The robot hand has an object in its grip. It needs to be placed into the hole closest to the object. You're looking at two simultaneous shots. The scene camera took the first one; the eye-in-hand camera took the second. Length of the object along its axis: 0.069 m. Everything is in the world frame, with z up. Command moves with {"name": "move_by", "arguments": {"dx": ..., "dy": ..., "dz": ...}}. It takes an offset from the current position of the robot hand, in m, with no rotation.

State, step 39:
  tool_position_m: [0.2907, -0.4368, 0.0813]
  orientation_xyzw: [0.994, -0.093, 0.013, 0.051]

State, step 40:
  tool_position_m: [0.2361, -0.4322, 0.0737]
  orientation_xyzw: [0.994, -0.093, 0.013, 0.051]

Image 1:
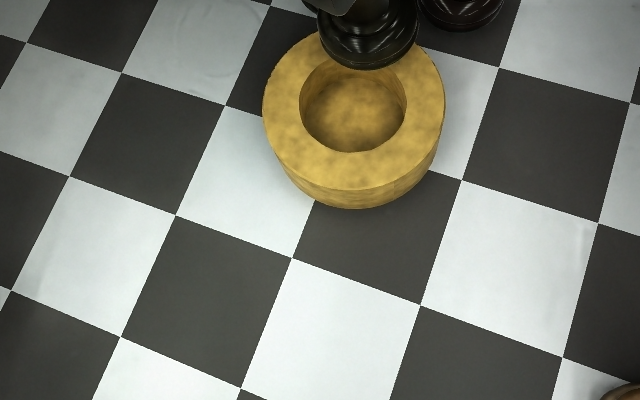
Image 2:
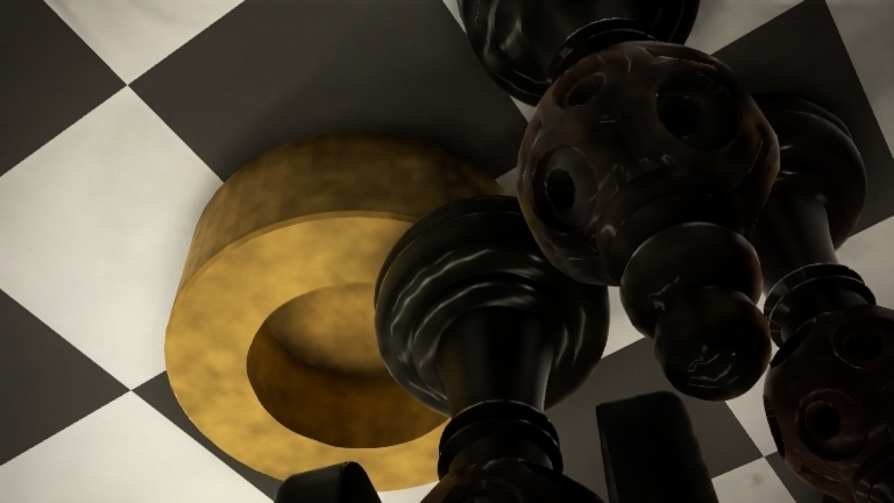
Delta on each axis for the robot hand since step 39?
[-0.0546, 0.0046, -0.0076]
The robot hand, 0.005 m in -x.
{"name": "move_by", "arguments": {"dx": -0.0050, "dy": 0.0000, "dz": 0.0000}}
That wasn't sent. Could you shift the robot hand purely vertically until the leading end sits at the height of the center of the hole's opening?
{"name": "move_by", "arguments": {"dx": 0.0000, "dy": 0.0000, "dz": -0.0021}}
